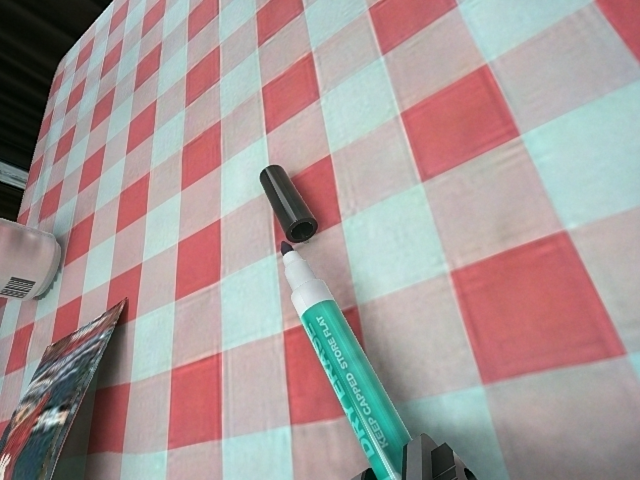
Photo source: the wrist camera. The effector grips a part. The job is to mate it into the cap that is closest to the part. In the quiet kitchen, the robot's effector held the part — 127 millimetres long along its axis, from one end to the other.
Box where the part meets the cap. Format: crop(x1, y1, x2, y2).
crop(210, 160, 360, 310)
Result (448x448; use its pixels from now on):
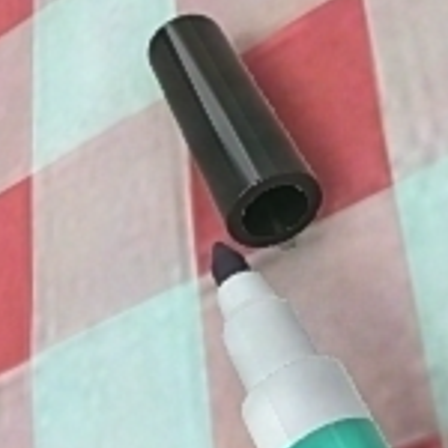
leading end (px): (216, 243)
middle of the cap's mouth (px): (275, 212)
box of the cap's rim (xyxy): [243, 185, 307, 237]
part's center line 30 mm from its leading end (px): (304, 413)
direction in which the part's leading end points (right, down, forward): [-0.43, -0.72, 0.54]

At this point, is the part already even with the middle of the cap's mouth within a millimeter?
no
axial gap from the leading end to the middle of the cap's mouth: 11.5 mm
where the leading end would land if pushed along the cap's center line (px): (190, 189)
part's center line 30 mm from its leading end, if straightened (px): (297, 408)
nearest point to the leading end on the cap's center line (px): (303, 263)

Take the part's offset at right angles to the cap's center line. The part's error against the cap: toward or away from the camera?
Toward

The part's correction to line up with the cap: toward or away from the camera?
Away

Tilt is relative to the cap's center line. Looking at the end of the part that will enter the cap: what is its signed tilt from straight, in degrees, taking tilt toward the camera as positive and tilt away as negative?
4°

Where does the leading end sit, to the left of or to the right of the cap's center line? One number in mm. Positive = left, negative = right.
9.9
